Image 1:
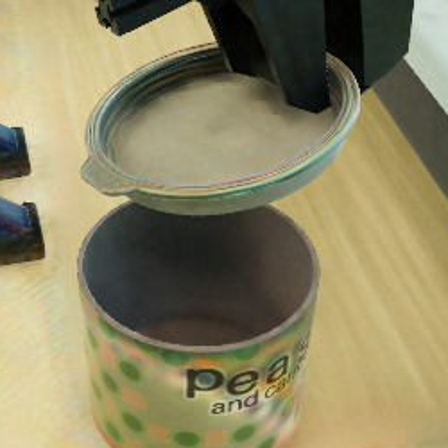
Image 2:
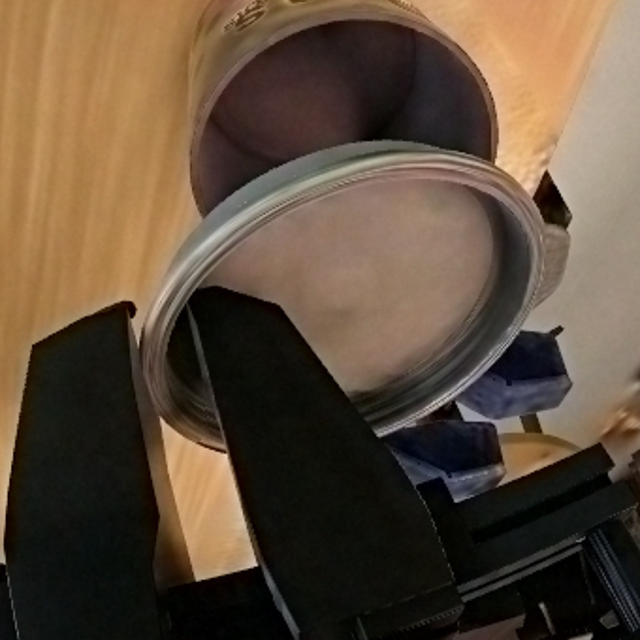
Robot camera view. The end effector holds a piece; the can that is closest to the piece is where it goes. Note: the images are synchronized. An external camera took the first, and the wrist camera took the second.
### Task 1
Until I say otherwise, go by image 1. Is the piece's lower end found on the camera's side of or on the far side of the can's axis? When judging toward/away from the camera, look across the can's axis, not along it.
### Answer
Far side
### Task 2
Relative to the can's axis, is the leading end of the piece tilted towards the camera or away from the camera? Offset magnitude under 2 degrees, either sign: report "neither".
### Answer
neither
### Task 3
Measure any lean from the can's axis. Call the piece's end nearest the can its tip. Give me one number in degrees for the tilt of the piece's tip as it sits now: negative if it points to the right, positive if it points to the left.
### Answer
-11°
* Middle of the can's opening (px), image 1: (196,260)
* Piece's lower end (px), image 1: (221,138)
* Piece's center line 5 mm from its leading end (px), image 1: (218,122)
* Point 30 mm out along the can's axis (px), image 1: (198,170)
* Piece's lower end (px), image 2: (340,296)
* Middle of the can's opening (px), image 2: (350,165)
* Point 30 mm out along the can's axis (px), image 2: (388,257)
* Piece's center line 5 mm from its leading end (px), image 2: (351,319)
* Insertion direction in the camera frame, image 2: [-0.13, -0.50, 0.85]
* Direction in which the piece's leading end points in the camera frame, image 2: [-0.28, -0.57, 0.77]
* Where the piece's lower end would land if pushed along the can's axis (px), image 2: (307,186)
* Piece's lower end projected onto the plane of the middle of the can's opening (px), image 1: (217,241)
